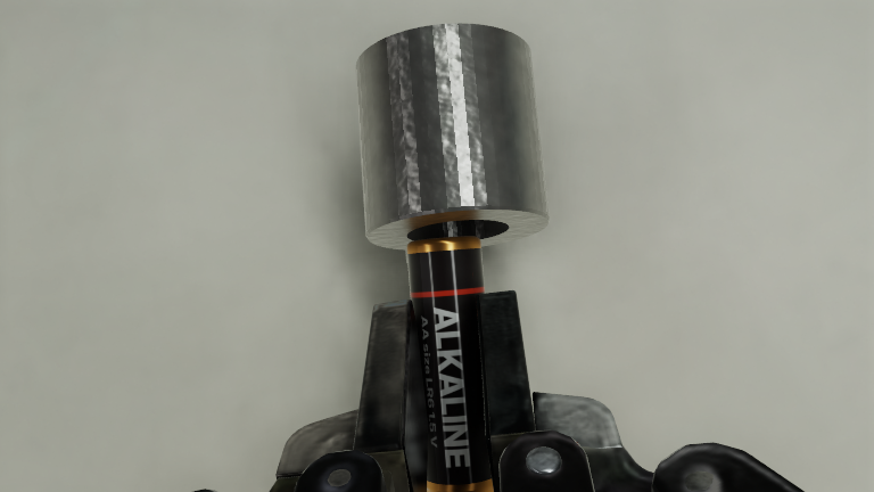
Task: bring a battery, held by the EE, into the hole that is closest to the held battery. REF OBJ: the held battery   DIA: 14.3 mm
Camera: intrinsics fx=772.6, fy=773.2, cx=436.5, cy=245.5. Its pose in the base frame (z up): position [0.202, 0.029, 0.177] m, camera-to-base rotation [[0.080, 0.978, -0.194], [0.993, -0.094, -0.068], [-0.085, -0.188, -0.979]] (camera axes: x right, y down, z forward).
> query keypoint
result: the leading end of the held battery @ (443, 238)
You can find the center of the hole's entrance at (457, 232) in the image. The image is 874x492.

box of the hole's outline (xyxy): [407, 219, 509, 243]
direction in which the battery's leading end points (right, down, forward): [-0.08, -1.00, 0.03]
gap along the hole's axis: 1.4 mm
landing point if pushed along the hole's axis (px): (442, 231)

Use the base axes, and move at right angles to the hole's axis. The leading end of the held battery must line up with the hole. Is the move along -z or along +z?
-z

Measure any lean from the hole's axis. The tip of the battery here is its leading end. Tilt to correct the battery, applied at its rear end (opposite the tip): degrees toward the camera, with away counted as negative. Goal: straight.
10°

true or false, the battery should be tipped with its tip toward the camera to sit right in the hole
false

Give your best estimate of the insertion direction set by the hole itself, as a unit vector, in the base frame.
[-1.00, 0.00, 0.00]

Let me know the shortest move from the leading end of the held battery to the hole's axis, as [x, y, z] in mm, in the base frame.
[0.0, 2.8, -1.8]

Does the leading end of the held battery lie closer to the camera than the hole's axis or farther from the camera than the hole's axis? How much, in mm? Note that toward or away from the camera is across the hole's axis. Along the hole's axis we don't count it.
1.7 mm closer

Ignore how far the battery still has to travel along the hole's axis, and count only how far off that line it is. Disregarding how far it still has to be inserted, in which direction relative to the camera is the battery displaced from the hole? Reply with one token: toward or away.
toward

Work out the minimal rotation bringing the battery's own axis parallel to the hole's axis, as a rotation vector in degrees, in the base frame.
[0, -10, 1]
